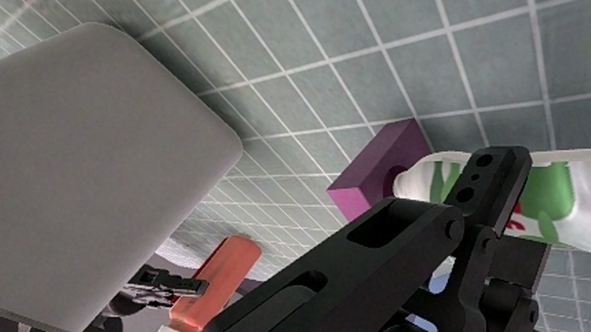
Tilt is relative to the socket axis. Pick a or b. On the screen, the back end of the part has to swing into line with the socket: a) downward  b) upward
b
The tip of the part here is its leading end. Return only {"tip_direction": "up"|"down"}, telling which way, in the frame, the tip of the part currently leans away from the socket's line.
{"tip_direction": "up"}
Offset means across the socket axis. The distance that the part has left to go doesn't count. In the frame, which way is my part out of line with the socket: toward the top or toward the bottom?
top
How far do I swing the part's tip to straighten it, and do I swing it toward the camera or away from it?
8°, toward the camera
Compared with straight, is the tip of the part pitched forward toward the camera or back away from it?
The tip is pitched back away from the camera.
